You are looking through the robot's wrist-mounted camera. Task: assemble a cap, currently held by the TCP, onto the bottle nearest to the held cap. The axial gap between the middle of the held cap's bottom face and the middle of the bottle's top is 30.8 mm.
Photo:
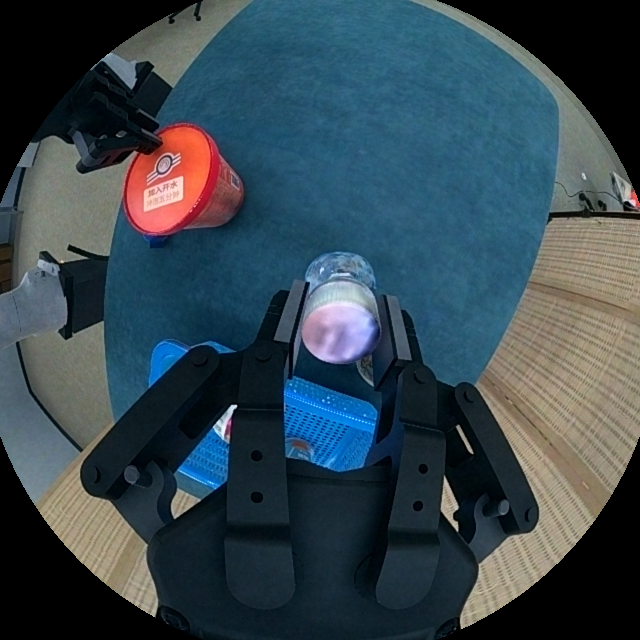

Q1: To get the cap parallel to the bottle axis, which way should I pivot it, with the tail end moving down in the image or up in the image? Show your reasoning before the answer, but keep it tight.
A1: Leading end at [341, 309]
20 mm back along its center line: [341, 336]
If it were straight, that would be at [343, 322]
The difference has a component of 15.4 px down in the image
At about 2.49 px/mm, that's 15.4 / 2.49 = 6.2 mm
Its tail end leans asin(6.2 / 20) = 18° that way, so its leading end points up in the image
=> Up
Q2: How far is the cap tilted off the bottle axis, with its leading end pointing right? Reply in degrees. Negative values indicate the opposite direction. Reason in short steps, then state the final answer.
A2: Leading end at [341, 309]
20 mm back along its center line: [341, 336]
If it were straight, that would be at [343, 322]
The difference has a component of 1.9 px left
At about 2.62 px/mm, that's 1.9 / 2.62 = 0.7 mm
Its tail end leans asin(0.7 / 20) = 2° that way, so its leading end points right
=> +2
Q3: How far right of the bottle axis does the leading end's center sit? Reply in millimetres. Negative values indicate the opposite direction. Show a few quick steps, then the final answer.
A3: Leading end at [341, 309], bottle at [343, 297]
Gap along the axis ≈ 30.8 mm
Pushed straight on, it lands at [338, 296]
Its miss has a component of 4.3 px left
Scale that way ≈ 1.71 px/mm
Offset = 4.3 / 1.71 = 2.5 mm
=> -2.5
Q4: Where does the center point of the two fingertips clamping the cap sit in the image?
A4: [342, 312]
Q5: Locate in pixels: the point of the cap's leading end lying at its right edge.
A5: [376, 310]
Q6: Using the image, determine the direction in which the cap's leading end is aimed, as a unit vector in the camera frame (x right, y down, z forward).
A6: [0.07, -0.57, 0.82]
